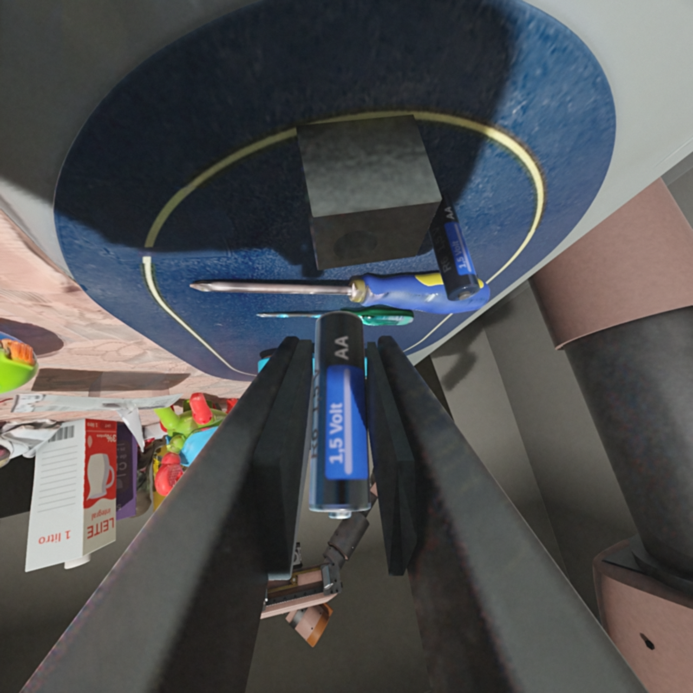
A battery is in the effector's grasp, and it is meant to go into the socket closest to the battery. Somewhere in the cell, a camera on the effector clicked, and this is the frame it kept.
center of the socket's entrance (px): (355, 245)
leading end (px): (339, 322)
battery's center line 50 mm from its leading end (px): (340, 515)
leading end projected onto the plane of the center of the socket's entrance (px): (323, 237)
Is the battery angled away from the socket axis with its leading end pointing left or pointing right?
right
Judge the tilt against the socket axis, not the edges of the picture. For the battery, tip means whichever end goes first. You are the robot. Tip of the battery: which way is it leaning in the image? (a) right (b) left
a
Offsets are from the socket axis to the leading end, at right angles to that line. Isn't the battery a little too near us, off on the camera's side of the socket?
Yes
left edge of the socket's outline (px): (333, 250)
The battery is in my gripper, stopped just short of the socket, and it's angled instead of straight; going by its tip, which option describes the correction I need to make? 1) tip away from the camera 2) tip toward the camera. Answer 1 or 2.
2
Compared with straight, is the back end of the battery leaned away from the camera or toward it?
Toward the camera
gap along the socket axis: 29.8 mm
